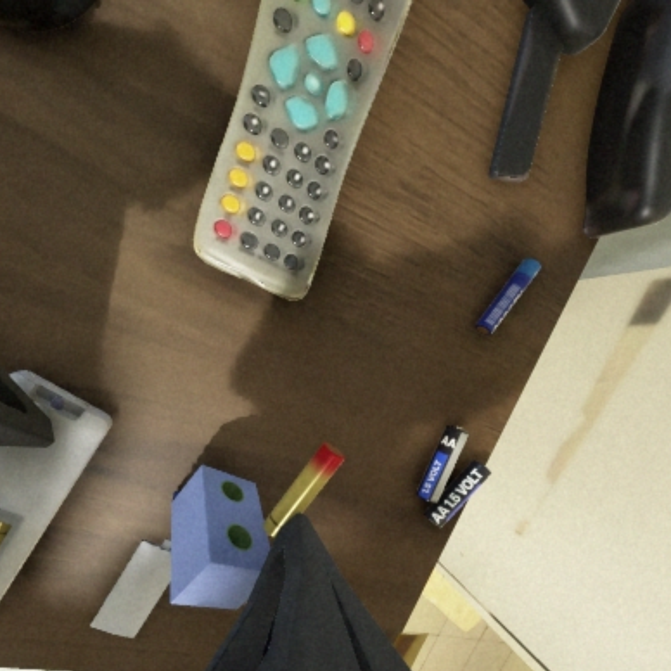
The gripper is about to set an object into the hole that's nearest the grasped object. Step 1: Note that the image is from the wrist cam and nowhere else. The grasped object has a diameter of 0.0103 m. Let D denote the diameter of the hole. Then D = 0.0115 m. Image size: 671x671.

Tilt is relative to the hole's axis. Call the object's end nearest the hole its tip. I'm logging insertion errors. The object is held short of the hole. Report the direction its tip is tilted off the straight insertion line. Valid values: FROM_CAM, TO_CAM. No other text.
TO_CAM
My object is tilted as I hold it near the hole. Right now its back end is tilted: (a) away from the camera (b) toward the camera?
a
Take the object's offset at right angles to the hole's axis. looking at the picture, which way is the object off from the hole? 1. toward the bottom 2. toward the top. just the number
1
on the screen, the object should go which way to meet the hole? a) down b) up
b
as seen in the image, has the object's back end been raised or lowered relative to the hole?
it's been raised.
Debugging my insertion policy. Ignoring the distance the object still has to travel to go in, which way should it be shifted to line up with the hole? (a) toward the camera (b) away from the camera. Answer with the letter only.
a
